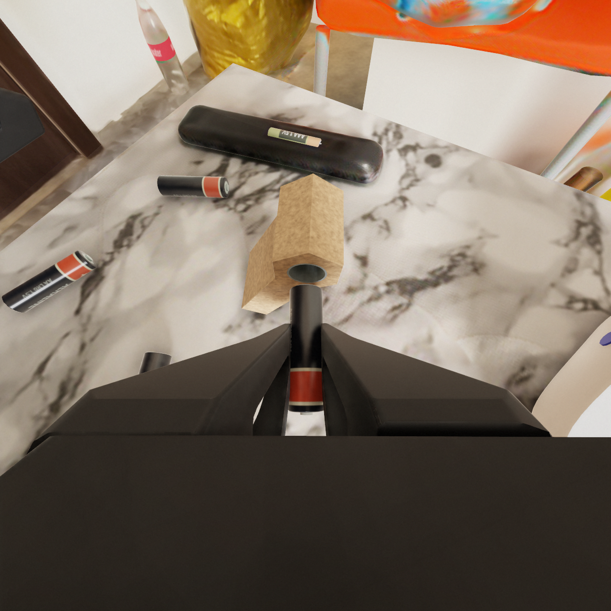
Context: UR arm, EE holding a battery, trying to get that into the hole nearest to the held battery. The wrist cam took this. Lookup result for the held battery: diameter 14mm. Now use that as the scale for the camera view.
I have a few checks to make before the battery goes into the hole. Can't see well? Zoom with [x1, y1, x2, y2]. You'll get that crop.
[240, 210, 420, 390]
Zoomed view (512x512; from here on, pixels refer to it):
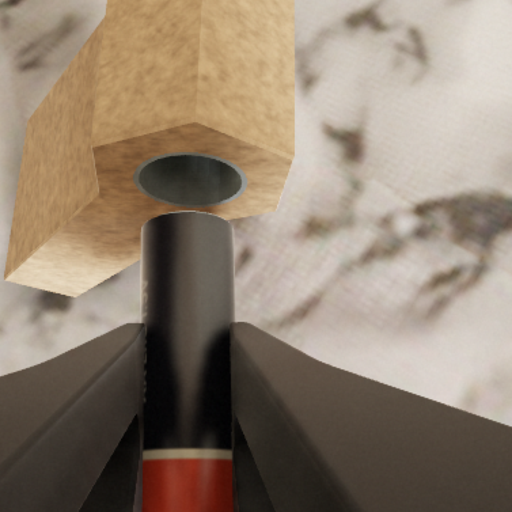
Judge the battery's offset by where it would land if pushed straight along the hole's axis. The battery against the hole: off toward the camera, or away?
away
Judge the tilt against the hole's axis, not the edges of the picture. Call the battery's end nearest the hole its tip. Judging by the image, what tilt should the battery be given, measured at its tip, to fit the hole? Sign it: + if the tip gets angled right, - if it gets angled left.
3°
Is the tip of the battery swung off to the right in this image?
No.
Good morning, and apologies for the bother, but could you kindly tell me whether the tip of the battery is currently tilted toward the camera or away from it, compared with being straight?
Toward
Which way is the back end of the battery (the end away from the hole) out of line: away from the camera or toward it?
Away from the camera
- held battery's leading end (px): (187, 226)
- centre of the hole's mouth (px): (190, 181)
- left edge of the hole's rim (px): (138, 178)
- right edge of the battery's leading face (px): (233, 227)
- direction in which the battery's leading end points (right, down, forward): [0.00, -0.95, 0.30]
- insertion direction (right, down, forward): [0.05, -0.93, 0.37]
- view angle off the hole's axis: 61 degrees
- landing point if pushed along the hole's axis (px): (189, 196)
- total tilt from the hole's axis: 5 degrees
